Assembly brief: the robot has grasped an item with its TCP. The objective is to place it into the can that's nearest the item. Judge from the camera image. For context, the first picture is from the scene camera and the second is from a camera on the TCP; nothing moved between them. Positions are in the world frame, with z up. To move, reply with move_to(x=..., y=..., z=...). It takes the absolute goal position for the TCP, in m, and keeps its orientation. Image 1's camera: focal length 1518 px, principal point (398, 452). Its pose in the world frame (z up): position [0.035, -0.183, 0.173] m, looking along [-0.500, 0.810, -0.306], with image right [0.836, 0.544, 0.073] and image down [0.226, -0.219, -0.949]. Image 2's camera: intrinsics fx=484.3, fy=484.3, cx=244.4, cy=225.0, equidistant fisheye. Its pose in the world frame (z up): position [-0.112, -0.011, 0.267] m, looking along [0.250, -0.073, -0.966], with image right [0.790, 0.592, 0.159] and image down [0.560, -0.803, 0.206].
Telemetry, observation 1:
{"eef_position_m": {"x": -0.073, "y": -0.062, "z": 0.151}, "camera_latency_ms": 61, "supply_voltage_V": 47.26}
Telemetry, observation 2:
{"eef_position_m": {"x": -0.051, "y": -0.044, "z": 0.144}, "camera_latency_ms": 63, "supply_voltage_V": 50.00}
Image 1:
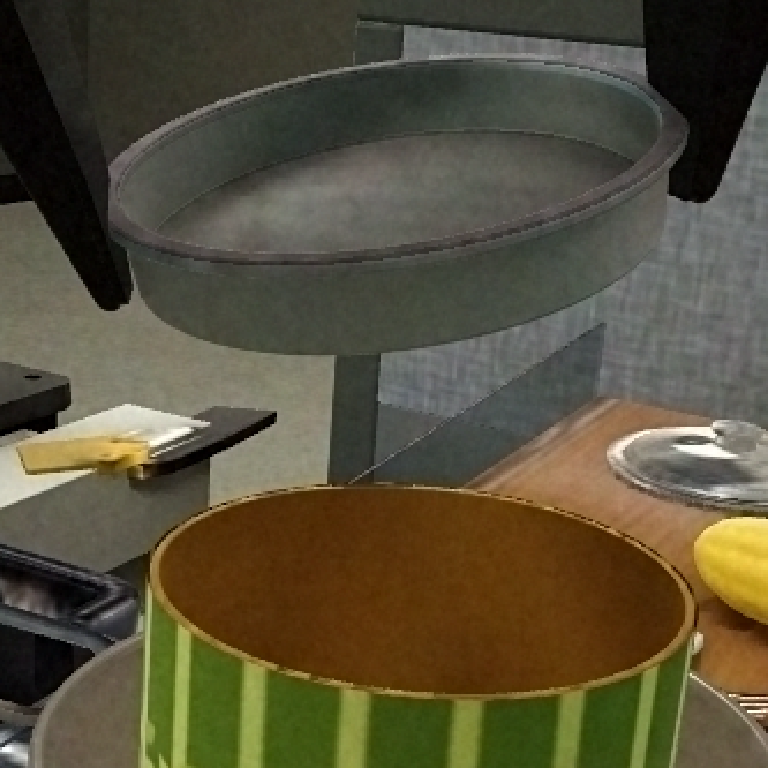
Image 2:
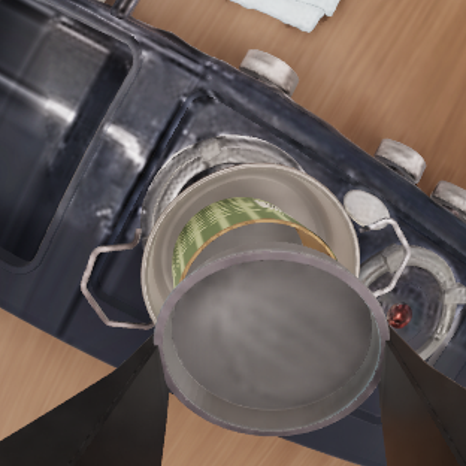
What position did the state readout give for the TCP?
{"x": -0.051, "y": -0.044, "z": 0.144}
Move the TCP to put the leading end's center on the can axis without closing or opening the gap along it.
move_to(x=-0.044, y=-0.045, z=0.144)
